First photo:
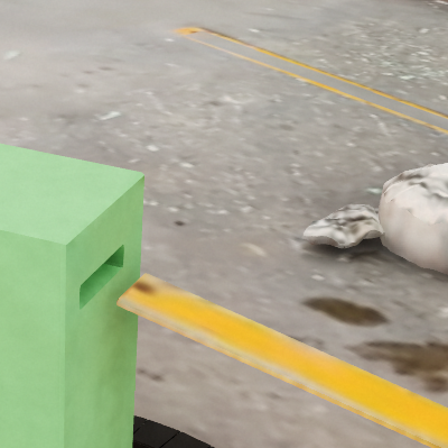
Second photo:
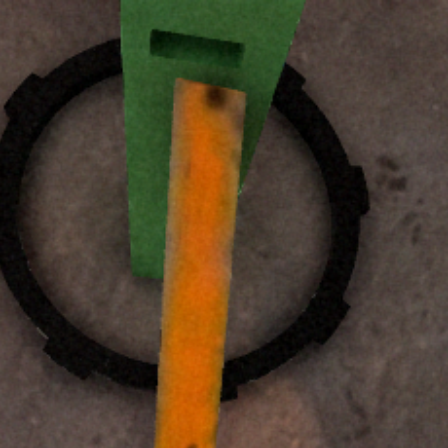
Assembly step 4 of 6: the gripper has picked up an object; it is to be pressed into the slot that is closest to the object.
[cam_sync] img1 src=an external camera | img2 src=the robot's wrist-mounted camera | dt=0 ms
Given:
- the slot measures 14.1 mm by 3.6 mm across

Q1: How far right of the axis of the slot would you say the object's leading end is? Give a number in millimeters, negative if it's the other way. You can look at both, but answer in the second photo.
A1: 2.5
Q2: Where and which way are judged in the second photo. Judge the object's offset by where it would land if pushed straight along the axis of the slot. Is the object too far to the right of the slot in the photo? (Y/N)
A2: Y
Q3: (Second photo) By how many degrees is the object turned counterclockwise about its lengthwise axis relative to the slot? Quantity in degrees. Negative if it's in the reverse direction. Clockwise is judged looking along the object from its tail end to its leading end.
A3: -7
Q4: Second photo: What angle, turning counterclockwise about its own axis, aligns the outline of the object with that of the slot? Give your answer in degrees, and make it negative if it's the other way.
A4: 7
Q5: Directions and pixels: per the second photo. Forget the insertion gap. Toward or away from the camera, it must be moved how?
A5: Toward the camera
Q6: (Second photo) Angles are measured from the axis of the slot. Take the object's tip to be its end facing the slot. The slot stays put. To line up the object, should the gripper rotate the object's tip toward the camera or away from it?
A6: Rotate the tip 13° away from the camera.
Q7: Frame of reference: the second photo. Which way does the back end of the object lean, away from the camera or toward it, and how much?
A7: Away from the camera, 13 degrees.
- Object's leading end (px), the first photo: [130, 287]
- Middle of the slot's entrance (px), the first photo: [102, 276]
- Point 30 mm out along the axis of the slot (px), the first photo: [322, 327]
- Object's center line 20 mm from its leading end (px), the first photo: [266, 348]
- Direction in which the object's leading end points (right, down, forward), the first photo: [-0.90, -0.41, 0.15]
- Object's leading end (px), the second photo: [211, 85]
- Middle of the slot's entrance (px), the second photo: [197, 49]
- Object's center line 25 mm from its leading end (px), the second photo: [200, 258]
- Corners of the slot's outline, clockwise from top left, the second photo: [150, 28], [246, 44], [240, 69], [149, 55]
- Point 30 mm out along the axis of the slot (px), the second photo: [184, 243]
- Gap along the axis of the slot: 2.9 mm
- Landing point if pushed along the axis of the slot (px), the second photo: [212, 68]
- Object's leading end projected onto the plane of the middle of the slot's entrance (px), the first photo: [110, 283]
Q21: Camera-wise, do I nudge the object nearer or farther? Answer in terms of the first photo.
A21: nearer
